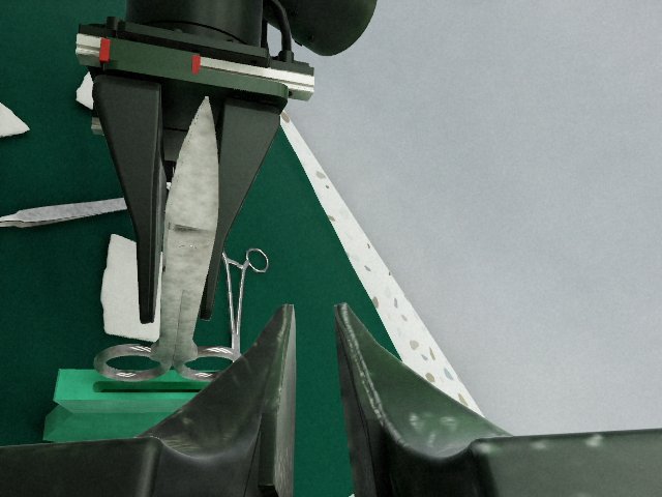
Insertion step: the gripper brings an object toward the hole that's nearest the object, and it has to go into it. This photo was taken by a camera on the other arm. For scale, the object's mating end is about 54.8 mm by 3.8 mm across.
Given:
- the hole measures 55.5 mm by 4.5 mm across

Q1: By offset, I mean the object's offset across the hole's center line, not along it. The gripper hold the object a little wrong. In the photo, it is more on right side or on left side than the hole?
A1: Right side

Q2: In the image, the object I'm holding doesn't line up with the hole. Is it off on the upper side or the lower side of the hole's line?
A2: upper

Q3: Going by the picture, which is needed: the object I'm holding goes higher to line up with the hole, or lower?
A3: lower

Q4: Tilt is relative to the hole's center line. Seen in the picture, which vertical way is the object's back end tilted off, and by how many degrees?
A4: Up, 11.0°

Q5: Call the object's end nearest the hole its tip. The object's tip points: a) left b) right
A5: a

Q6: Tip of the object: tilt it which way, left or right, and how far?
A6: 2.8° to the right

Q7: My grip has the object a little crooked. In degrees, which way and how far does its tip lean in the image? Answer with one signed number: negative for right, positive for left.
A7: 2.8°
